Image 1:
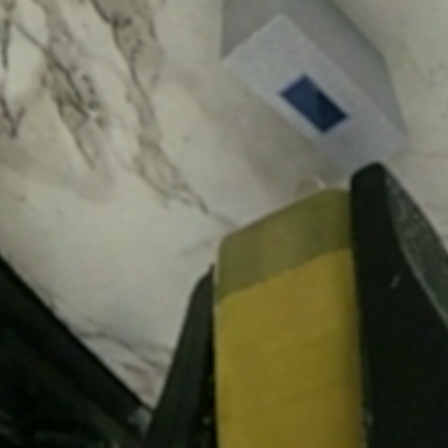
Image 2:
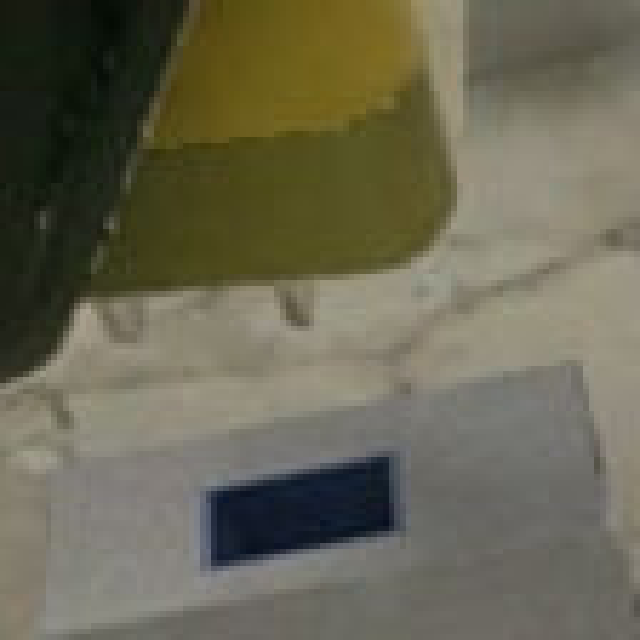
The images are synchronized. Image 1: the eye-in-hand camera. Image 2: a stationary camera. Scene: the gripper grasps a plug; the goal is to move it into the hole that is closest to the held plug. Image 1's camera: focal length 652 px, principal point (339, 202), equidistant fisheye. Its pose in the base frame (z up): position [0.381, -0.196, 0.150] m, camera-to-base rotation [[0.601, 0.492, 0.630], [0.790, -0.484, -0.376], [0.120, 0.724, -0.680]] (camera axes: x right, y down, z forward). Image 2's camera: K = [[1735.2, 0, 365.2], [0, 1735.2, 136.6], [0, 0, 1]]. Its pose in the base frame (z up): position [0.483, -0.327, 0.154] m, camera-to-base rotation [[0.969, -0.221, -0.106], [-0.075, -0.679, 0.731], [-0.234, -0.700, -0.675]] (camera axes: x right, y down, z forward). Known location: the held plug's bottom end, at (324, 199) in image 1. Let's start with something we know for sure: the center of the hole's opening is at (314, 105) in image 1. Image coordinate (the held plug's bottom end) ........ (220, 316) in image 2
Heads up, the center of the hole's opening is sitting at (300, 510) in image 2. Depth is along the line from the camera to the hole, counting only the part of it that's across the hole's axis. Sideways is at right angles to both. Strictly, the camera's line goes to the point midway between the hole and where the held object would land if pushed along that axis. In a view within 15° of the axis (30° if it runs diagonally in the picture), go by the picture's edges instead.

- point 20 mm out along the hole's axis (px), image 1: (323, 167)
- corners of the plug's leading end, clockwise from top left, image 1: (293, 184), (317, 172), (354, 213), (331, 223)
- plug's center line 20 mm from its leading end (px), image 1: (337, 284)
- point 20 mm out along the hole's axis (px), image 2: (230, 361)
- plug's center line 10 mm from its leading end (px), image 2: (180, 223)
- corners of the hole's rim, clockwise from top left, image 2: (210, 491), (387, 454), (395, 531), (210, 568)
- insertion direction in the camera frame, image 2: [0.23, 0.70, 0.67]
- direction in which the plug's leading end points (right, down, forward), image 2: [0.21, 0.70, 0.69]
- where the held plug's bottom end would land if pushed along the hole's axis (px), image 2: (315, 523)
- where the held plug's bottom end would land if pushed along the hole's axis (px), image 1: (312, 112)
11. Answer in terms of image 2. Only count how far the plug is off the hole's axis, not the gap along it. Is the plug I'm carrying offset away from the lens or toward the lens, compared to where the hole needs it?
It's offset toward the lens.
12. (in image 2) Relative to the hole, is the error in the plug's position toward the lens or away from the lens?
Toward the lens
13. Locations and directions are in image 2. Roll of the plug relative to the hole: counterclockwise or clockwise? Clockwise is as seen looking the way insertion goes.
clockwise
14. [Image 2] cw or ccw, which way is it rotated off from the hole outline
cw
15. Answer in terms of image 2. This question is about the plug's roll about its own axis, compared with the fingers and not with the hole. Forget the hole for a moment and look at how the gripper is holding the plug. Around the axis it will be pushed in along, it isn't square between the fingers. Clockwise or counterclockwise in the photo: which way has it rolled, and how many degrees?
clockwise, 9 degrees
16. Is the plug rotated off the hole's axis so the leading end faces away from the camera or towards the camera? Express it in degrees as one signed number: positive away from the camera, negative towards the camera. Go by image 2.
1
